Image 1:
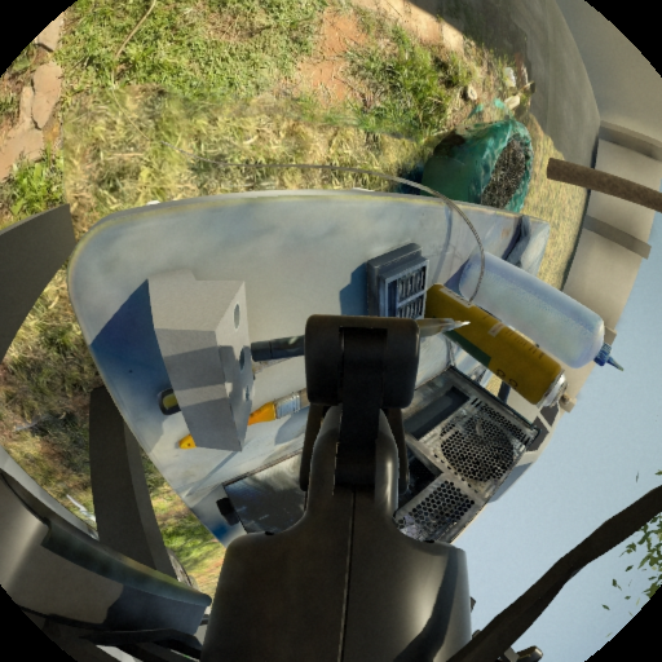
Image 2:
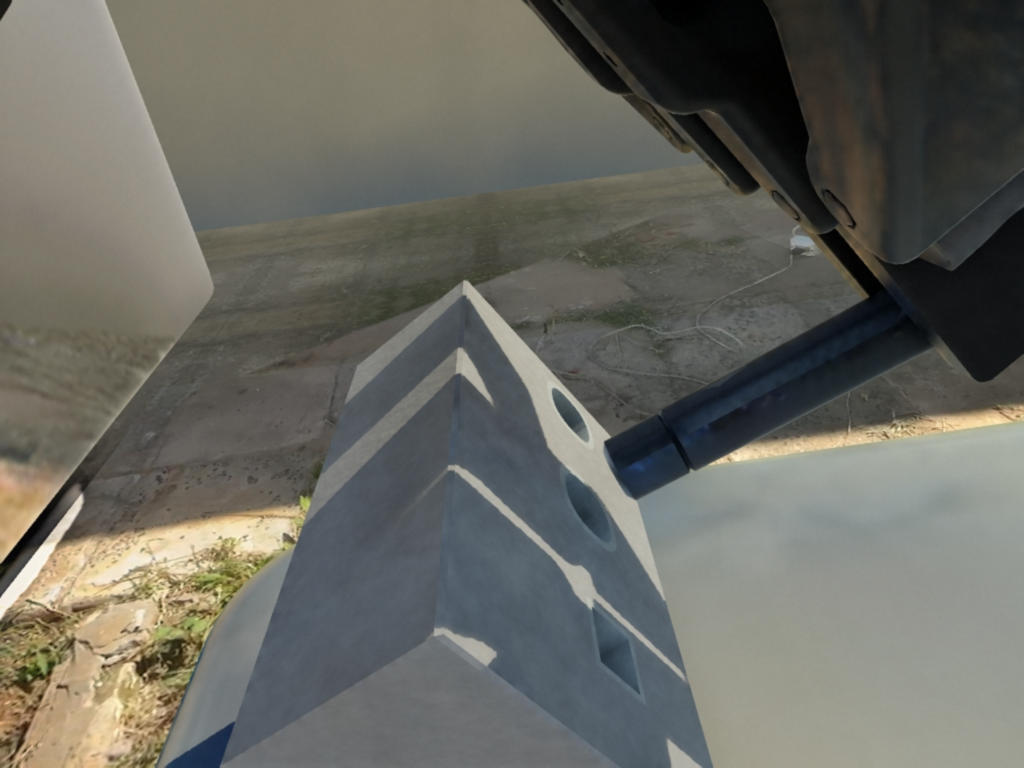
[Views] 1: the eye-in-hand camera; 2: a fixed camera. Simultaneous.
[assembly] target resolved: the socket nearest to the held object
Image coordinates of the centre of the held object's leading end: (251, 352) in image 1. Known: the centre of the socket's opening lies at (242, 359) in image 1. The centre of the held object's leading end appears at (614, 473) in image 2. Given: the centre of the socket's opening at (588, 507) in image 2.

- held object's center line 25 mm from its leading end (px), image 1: (294, 346)
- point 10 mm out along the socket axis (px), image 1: (258, 360)
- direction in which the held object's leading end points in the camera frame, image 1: [-0.98, 0.13, -0.17]
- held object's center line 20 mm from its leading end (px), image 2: (719, 418)
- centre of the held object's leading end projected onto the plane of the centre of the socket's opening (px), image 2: (587, 491)
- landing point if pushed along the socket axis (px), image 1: (241, 352)
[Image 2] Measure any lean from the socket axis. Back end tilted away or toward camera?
away
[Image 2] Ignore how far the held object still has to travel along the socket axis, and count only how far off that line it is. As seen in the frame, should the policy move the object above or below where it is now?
Below
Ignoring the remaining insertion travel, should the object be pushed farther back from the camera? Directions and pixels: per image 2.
No.
